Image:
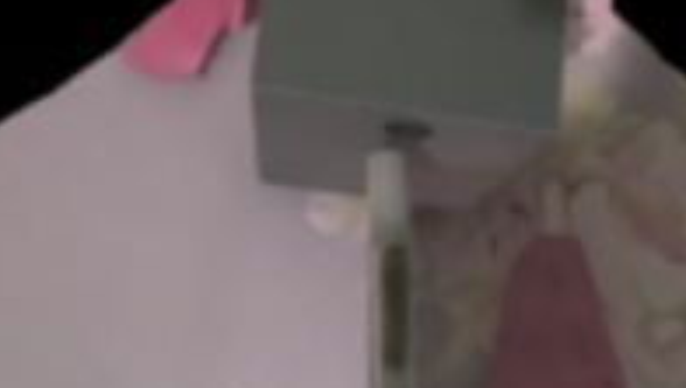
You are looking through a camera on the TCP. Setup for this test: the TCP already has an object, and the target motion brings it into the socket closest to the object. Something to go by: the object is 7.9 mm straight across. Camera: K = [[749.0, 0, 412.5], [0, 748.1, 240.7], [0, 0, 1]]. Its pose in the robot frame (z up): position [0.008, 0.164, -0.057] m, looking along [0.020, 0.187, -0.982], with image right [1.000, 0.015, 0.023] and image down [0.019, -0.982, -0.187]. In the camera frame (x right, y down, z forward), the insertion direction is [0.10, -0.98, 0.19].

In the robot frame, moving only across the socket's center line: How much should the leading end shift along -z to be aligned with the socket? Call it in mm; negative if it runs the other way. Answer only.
-2.0

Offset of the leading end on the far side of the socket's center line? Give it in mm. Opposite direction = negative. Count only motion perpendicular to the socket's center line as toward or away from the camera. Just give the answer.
2.1

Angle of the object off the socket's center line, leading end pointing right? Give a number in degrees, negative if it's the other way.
-6

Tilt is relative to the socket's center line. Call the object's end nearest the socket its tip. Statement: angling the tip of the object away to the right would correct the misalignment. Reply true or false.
true

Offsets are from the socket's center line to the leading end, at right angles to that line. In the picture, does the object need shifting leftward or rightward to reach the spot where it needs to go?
It needs shifting rightward.

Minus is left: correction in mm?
3.3 mm

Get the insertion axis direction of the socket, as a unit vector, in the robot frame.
[0.08, 1.00, 0.00]

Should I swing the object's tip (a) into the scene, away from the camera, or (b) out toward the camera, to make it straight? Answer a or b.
b

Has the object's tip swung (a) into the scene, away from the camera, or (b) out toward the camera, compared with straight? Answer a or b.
a

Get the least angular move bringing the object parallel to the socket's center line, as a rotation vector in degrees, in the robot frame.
[11, -1, -7]

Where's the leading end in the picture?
(388, 158)

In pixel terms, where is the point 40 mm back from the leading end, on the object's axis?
(391, 359)

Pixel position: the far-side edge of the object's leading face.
(388, 168)

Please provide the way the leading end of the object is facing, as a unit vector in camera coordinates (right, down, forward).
[-0.02, -0.93, 0.38]

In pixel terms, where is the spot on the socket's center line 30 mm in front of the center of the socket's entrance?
(393, 282)

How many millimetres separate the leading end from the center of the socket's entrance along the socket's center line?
5.5 mm

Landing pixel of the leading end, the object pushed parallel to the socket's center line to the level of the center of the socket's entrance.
(391, 132)

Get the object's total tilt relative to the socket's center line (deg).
13°
